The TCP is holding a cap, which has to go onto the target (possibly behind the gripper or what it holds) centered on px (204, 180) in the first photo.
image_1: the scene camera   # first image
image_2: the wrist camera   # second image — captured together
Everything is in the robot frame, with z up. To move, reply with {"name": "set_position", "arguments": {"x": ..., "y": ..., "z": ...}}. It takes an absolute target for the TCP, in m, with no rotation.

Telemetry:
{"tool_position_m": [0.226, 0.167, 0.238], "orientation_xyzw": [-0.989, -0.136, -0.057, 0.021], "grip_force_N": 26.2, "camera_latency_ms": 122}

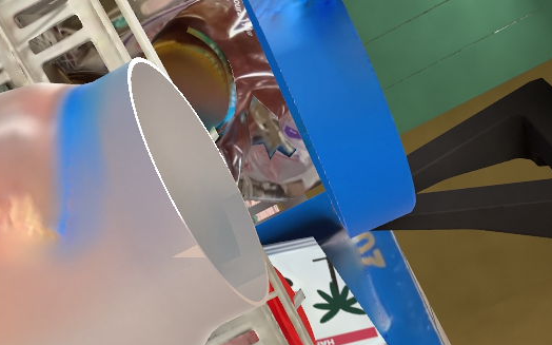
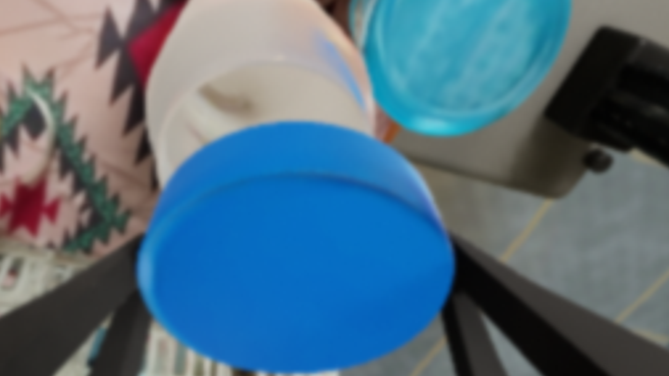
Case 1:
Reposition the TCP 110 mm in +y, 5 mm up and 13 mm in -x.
{"name": "set_position", "arguments": {"x": 0.213, "y": 0.277, "z": 0.243}}

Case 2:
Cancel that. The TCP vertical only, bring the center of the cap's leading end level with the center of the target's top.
{"name": "set_position", "arguments": {"x": 0.226, "y": 0.167, "z": 0.209}}

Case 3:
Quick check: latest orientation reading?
[-0.989, -0.136, -0.057, 0.021]
